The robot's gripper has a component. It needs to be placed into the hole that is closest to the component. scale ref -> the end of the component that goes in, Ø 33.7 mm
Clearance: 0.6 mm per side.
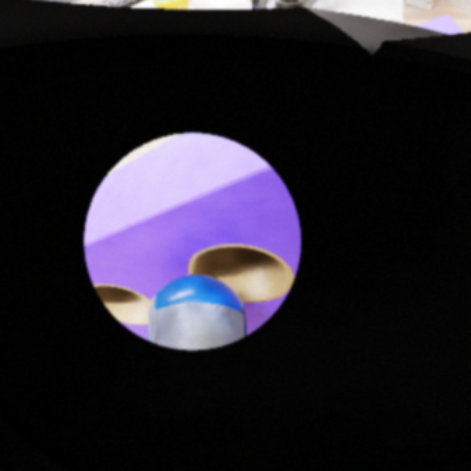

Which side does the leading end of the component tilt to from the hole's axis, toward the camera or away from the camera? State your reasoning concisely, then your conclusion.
If it were straight, the component would be seen about 60° from end-on
It's seen about 61° from end-on
Its tail end leans 61 - 60 = 1° away from the camera, so its leading end points toward the camera
=> toward
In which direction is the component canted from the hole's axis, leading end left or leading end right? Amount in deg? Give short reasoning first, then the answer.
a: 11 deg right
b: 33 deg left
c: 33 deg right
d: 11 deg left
Leading end at (196, 282)
10 mm back along its center line: (196, 307)
If it were straight, that would be at (191, 306)
The difference has a component of 5.3 px right
At about 2.86 px/mm, that's 5.3 / 2.86 = 1.9 mm
Its tail end leans asin(1.9 / 10) = 11° that way, so its leading end points left
=> d
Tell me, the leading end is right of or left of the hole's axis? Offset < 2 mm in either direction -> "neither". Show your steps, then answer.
Leading end at (196, 282), hole at (240, 276)
Gap along the axis ≈ 3.0 mm
Pushed straight in, it lands at (197, 275)
Its miss has a component of 42.2 px left
Scale that way ≈ 2.77 px/mm
Offset = 42.2 / 2.77 = 15.2 mm
=> left
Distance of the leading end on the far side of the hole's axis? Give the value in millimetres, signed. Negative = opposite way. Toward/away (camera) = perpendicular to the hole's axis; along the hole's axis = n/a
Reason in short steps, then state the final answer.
Leading end at (196, 282), hole at (240, 276)
Gap along the axis ≈ 3.0 mm
Pushed straight in, it lands at (197, 275)
Its miss has a component of 6.4 px away from the camera
Scale that way ≈ 1.45 px/mm
Offset = 6.4 / 1.45 = 4.4 mm
=> +4.4
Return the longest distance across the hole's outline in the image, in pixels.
98 px
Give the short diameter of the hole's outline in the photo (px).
53 px
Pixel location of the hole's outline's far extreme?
(234, 299)
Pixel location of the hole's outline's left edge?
(191, 267)
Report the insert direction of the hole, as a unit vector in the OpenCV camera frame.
[0.13, -0.78, 0.61]
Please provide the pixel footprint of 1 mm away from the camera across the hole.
1.5
